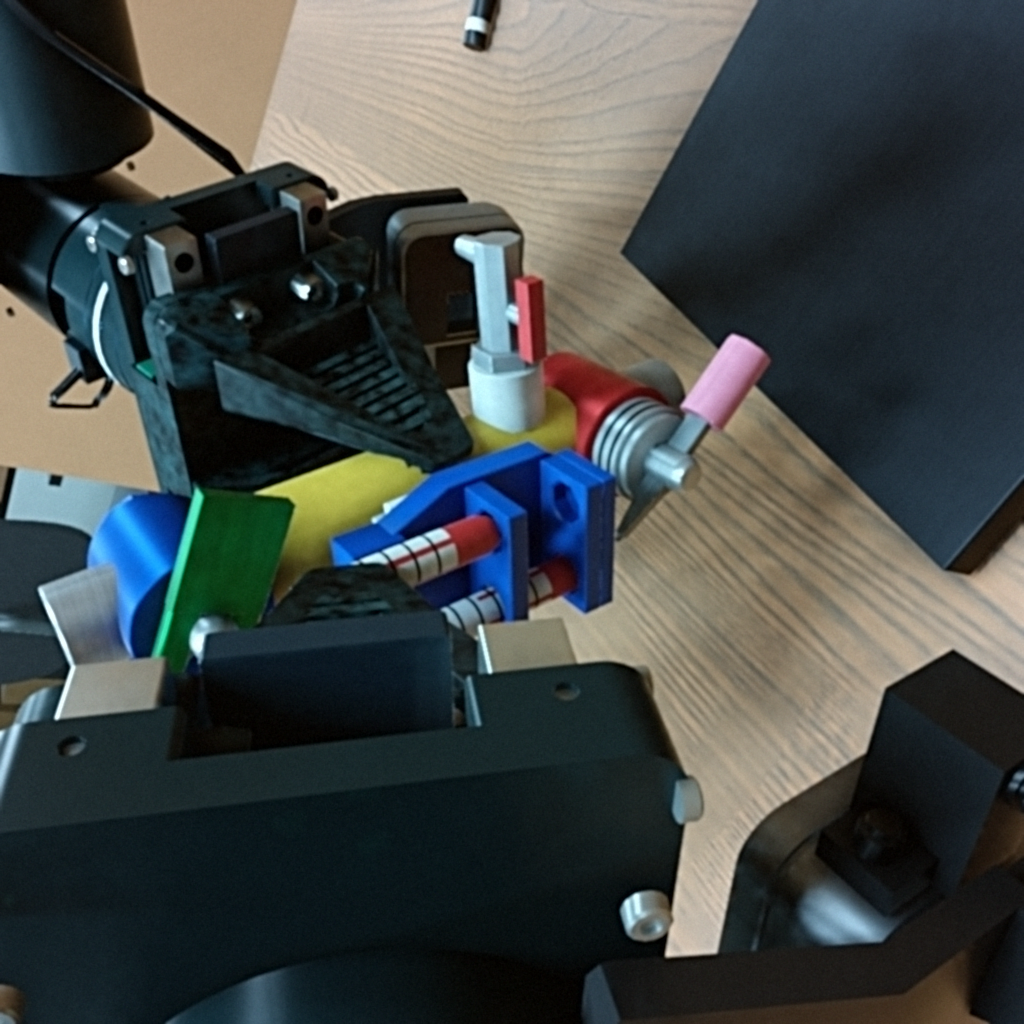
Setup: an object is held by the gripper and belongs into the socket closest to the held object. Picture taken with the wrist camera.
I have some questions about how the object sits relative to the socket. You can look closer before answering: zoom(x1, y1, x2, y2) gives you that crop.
zoom(390, 420, 570, 600)
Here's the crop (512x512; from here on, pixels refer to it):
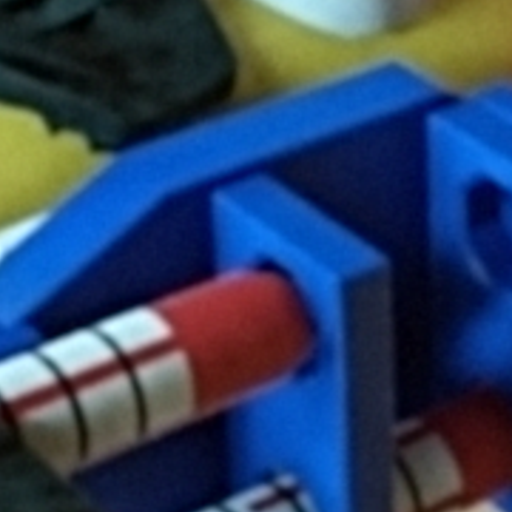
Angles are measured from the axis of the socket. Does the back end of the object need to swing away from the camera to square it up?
Yes
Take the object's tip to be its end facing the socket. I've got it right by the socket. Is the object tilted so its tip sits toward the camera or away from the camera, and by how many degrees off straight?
Tip away from the camera, 3°
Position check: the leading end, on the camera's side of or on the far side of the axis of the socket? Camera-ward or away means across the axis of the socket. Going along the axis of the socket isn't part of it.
Camera's side
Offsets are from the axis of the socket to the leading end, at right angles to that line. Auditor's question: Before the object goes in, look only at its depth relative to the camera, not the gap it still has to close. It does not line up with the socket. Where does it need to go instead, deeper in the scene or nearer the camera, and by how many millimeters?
Deeper in the scene, 3.0 mm
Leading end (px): (288, 315)
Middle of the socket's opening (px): (281, 320)
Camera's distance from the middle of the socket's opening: 21.1 cm
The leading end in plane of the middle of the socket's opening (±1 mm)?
Yes
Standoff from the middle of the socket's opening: 0.0007 m
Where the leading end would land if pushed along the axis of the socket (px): (296, 312)
